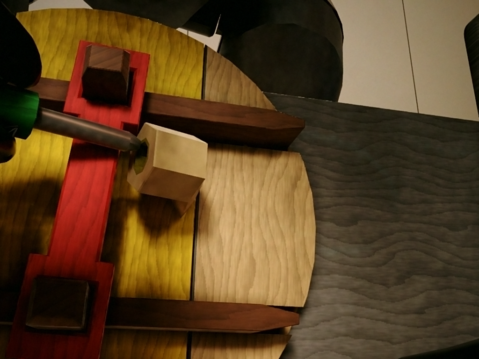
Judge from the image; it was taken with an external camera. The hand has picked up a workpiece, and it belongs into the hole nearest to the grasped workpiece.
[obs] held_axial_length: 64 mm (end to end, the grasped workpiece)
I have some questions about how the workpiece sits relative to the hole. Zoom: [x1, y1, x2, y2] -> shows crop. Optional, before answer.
[50, 80, 180, 210]
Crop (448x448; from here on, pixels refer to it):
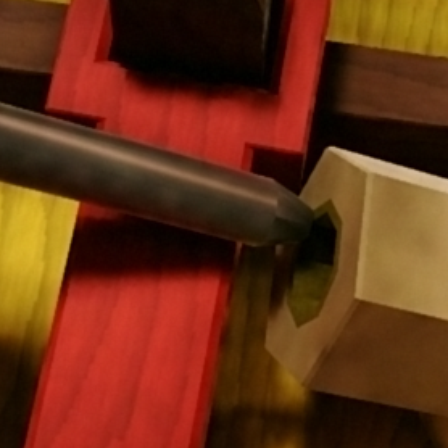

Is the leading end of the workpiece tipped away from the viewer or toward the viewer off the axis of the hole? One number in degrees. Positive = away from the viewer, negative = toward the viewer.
1

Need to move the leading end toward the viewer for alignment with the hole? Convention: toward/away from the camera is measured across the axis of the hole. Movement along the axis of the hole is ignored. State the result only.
Yes

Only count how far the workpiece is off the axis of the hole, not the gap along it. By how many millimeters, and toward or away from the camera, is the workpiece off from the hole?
4 mm away from the camera.

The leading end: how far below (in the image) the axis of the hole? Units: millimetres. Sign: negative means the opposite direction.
-4

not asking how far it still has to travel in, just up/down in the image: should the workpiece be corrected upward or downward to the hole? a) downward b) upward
a
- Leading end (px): [306, 224]
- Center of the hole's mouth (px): [313, 263]
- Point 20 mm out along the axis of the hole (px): [130, 219]
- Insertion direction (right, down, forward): [0.82, 0.20, 0.54]

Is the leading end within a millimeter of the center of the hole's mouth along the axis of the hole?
Yes
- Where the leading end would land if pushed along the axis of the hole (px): [309, 225]
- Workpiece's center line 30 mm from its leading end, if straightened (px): [27, 152]
